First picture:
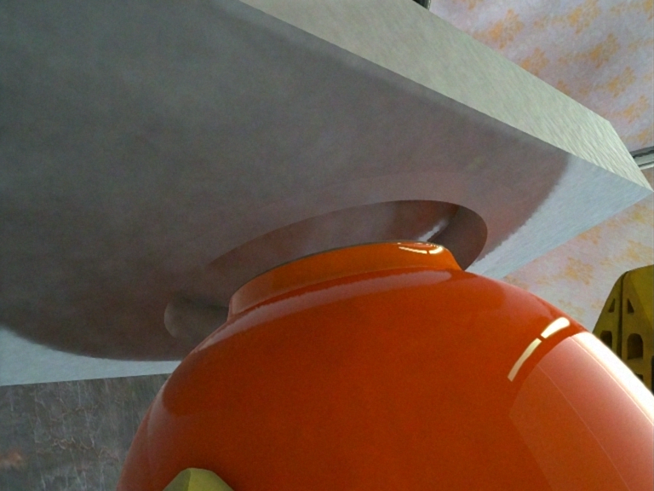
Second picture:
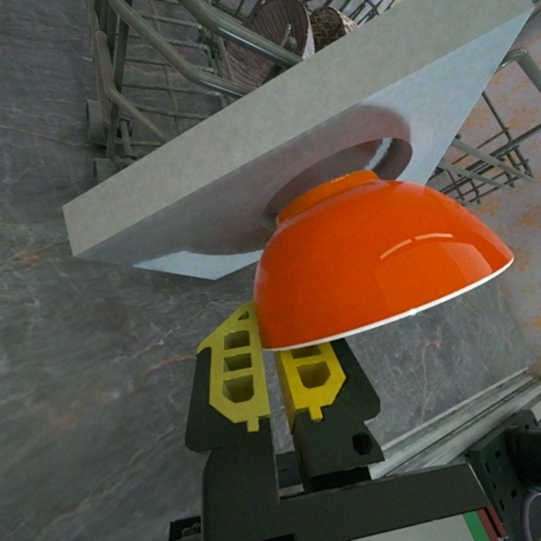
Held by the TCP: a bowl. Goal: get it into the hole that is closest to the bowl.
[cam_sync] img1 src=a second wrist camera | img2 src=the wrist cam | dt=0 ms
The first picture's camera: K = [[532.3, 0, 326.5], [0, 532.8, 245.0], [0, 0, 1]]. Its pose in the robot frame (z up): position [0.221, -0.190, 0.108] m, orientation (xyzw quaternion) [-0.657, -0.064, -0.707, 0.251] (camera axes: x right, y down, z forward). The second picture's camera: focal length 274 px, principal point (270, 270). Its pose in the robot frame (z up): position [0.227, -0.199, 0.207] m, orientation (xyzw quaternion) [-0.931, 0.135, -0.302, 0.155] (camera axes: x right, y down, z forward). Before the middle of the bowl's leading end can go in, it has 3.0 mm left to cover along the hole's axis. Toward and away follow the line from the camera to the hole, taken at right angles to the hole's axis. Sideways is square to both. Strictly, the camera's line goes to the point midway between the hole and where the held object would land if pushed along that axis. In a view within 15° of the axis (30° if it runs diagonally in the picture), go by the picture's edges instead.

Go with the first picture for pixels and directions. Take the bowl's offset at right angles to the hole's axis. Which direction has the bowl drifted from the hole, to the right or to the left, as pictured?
It has drifted to the right.
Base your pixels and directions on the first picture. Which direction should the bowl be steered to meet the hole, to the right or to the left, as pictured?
It should be steered to the left.
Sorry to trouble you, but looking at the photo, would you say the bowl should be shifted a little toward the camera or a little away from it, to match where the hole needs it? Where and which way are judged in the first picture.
away
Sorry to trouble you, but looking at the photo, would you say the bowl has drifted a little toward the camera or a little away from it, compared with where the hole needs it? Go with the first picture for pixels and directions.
toward
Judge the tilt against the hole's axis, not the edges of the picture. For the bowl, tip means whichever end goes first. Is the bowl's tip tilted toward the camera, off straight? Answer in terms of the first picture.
Yes.
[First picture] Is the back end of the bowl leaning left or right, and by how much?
Left, 5°
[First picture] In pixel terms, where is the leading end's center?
(341, 283)
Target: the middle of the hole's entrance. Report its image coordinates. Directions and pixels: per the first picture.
(331, 291)
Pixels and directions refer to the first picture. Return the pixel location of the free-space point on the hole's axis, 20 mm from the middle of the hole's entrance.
(353, 364)
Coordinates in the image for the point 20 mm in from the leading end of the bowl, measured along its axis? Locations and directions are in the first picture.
(359, 366)
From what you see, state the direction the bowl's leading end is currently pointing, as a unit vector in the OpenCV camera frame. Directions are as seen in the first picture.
[-0.20, -0.92, 0.35]
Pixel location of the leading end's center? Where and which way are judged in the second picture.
(323, 199)
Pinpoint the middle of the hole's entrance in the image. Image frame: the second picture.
(333, 195)
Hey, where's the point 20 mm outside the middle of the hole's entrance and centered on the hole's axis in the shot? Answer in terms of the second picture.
(348, 227)
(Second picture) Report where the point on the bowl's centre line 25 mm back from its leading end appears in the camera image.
(342, 243)
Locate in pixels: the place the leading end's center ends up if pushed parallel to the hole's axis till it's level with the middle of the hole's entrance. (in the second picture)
(320, 194)
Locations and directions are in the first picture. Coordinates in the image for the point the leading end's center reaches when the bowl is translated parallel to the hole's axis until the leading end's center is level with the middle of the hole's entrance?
(337, 272)
